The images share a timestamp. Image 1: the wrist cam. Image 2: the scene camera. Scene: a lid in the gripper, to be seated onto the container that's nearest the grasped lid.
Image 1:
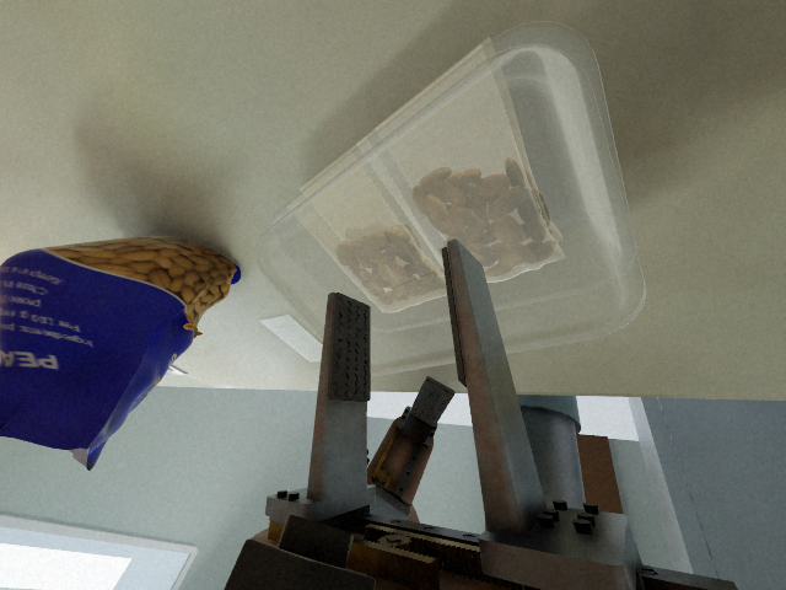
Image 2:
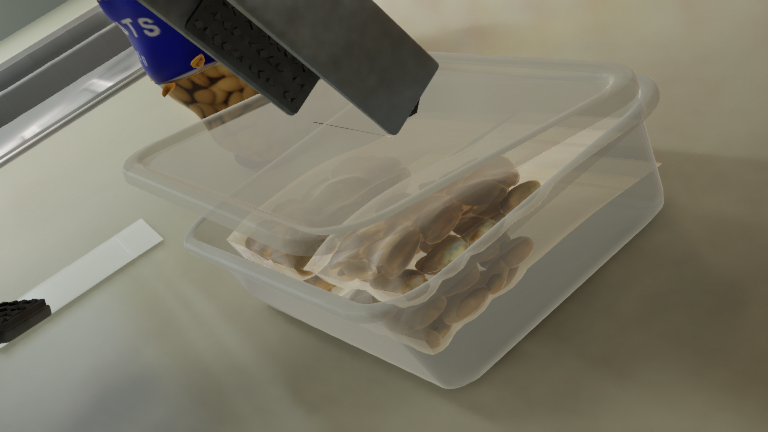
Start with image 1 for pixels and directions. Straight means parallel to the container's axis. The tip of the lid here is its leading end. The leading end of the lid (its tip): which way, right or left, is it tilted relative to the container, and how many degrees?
Right, 5°

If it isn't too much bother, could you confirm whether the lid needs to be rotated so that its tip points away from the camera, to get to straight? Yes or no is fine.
No

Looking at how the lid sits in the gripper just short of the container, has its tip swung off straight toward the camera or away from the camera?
Its tip has swung 10° away from the camera.

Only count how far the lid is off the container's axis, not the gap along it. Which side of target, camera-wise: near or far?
Far.

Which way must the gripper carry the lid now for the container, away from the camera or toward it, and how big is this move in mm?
Toward the camera, 5 mm.
